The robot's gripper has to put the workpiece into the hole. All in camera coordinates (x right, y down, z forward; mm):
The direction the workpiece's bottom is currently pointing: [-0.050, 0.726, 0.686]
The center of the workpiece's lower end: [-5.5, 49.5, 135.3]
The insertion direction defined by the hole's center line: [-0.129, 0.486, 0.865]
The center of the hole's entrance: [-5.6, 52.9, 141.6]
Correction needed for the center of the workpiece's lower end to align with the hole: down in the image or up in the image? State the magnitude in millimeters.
0 mm

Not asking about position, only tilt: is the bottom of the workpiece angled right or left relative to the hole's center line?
right

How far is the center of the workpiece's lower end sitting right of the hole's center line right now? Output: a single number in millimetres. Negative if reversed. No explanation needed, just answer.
-1

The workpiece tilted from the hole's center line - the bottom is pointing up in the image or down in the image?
down
